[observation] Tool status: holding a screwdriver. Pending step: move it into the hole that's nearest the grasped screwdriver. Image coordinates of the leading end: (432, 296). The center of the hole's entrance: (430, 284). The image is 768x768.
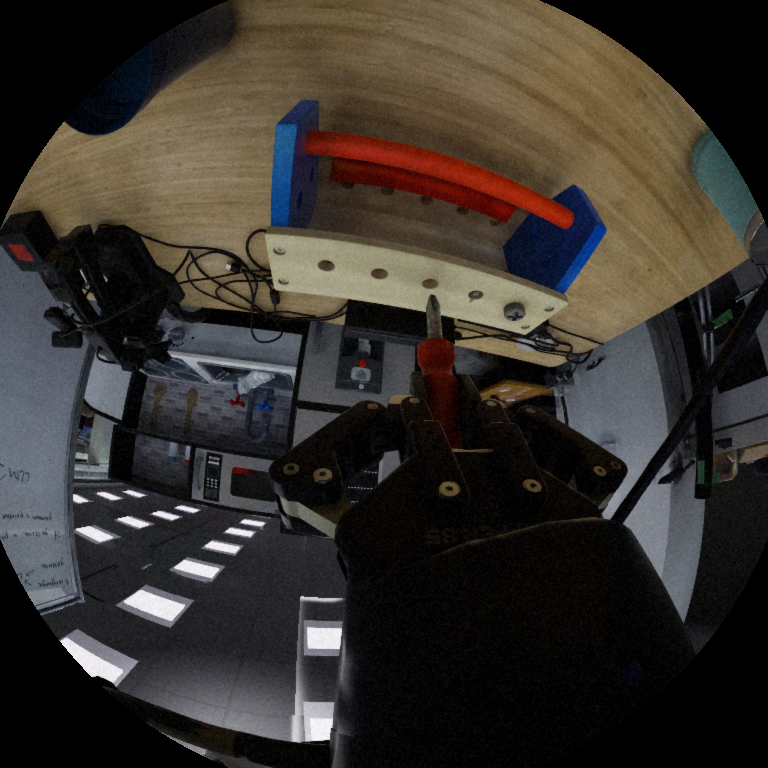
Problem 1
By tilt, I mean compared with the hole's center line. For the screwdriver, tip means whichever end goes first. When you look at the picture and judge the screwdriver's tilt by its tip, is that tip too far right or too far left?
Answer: The tip is too far left.

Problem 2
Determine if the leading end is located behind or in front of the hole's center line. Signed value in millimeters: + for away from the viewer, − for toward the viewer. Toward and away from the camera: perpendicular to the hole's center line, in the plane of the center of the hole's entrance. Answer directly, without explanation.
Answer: +4

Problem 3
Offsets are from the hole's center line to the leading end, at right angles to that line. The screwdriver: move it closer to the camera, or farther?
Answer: Closer

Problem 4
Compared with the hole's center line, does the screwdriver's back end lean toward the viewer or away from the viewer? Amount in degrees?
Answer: toward, 13 degrees

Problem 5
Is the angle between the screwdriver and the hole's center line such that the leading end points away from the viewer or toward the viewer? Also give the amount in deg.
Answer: away, 13 degrees
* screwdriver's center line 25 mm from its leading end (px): (433, 319)
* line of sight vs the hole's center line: 52 degrees
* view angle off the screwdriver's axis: 42 degrees
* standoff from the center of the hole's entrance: 9 mm
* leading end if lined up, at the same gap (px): (430, 293)
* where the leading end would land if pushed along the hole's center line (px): (431, 287)
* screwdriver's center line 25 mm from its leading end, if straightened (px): (432, 323)
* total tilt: 13 degrees
